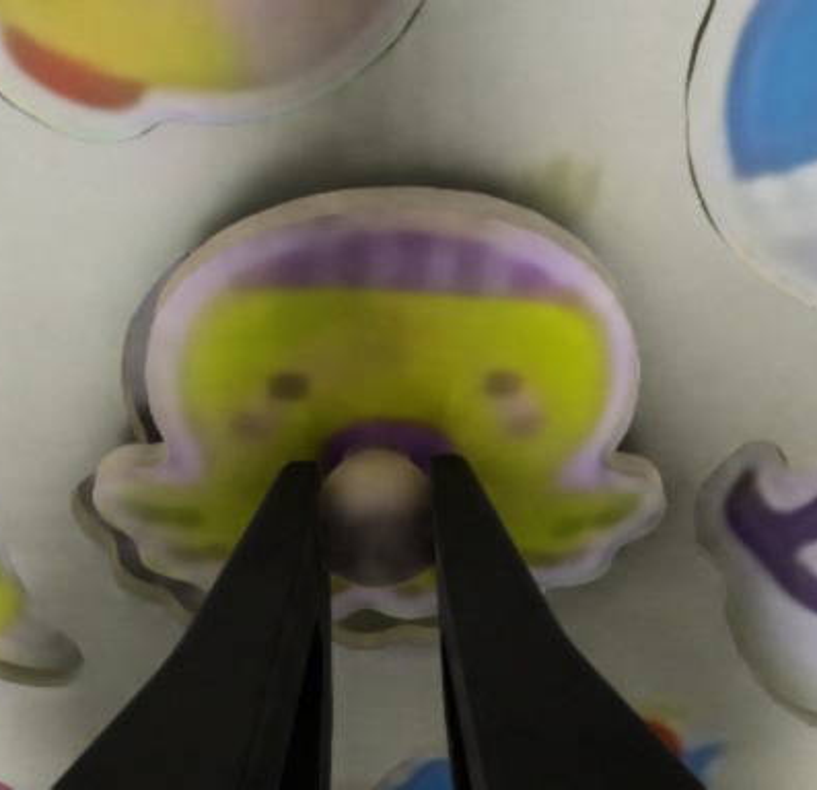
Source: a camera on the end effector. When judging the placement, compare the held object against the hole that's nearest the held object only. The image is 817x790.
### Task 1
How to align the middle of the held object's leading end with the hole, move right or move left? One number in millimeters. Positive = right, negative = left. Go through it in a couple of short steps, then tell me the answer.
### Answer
Leading end at (384,439), hole at (336,471)
Gap along the axis ≈ 11.3 mm
Pushed straight in, it lands at (383,388)
Its miss has a component of 45.3 px right
Scale that way ≈ 8.84 px/mm
Offset = 45.3 / 8.84 = 5.1 mm
=> -5.1
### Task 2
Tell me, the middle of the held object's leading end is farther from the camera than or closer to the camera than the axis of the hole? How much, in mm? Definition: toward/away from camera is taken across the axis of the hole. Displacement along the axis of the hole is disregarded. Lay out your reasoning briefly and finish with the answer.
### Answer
Leading end at (384,439), hole at (336,471)
Gap along the axis ≈ 11.3 mm
Pushed straight in, it lands at (383,388)
Its miss has a component of 83.6 px closer to the camera
Scale that way ≈ 7.69 px/mm
Offset = 83.6 / 7.69 = 10.9 mm
=> Closer, 10.9 mm
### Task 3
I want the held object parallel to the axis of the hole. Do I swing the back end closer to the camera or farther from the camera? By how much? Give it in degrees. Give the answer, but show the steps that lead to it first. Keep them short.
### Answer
If it were straight, the held object would be seen about 30° from end-on
It's seen about 45° from end-on
Its back end leans 45 - 30 = 15° farther from the camera, so its leading end points closer to the camera
=> Closer, 15°
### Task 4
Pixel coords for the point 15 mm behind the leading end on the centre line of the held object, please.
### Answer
(387,552)
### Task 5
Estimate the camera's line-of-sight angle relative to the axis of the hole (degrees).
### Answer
31°
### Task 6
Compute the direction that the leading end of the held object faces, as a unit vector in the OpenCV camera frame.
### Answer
[-0.01, -0.68, 0.73]
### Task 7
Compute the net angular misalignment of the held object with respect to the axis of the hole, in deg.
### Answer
15°
